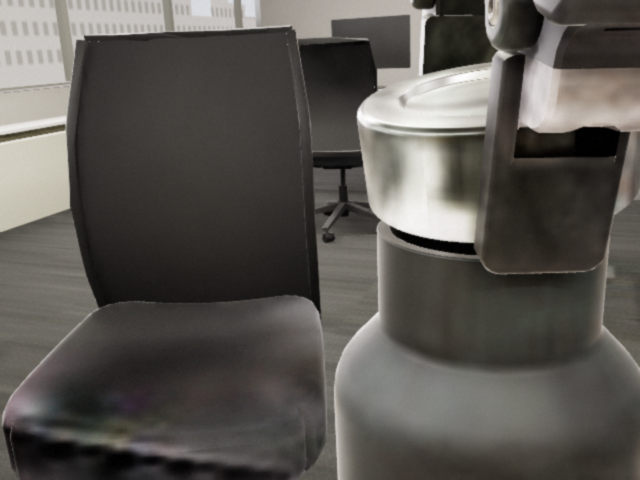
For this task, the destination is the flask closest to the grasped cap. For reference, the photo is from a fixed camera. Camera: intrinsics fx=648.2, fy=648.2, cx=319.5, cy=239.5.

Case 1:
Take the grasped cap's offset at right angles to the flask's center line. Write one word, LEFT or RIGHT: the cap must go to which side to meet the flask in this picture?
LEFT
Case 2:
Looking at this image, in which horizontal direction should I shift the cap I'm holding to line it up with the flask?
To the left.
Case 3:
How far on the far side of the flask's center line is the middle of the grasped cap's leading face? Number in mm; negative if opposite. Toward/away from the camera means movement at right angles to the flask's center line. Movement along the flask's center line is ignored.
4
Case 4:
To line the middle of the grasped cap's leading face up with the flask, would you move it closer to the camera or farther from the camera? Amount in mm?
Closer, 4 mm
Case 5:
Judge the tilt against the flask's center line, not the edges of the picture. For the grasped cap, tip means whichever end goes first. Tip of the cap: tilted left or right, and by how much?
Right by 4°
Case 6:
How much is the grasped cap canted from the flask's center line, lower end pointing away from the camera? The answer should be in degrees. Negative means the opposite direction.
10
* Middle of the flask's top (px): [488, 224]
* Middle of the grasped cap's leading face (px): [496, 187]
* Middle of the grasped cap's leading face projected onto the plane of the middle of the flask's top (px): [495, 220]
